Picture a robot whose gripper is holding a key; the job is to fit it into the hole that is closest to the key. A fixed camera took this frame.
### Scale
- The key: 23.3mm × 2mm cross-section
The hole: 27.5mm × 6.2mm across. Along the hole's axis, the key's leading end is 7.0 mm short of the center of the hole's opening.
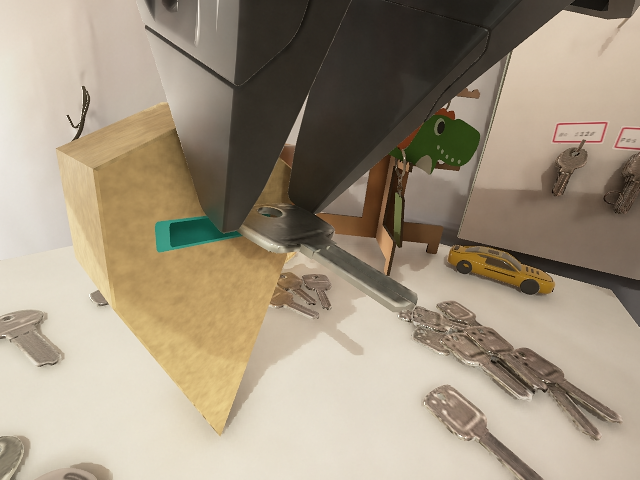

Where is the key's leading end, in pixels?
[257, 207]
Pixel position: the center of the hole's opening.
[222, 227]
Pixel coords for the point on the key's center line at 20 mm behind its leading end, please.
[309, 240]
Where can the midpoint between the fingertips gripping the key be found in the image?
[261, 216]
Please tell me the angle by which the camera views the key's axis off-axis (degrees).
44.3
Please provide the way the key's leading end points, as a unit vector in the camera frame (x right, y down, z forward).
[-0.73, -0.45, 0.52]
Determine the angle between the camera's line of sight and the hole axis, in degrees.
35.9
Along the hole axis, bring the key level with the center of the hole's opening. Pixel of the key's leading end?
[241, 201]
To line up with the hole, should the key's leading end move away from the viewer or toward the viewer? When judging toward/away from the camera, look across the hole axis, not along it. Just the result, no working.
toward
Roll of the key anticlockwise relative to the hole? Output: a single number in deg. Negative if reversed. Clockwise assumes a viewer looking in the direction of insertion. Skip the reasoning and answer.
1.5
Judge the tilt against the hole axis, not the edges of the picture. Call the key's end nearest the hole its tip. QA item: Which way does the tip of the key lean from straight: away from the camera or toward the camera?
The tip leans 4.0° toward the camera.
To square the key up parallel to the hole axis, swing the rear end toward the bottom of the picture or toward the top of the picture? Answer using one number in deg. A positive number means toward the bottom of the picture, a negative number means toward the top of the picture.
-7.9
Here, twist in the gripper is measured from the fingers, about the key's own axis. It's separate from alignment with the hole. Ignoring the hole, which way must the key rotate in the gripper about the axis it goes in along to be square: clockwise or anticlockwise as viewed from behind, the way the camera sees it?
anticlockwise
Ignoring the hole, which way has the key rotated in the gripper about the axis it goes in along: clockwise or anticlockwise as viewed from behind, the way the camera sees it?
clockwise
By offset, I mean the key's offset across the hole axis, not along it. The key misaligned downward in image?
No
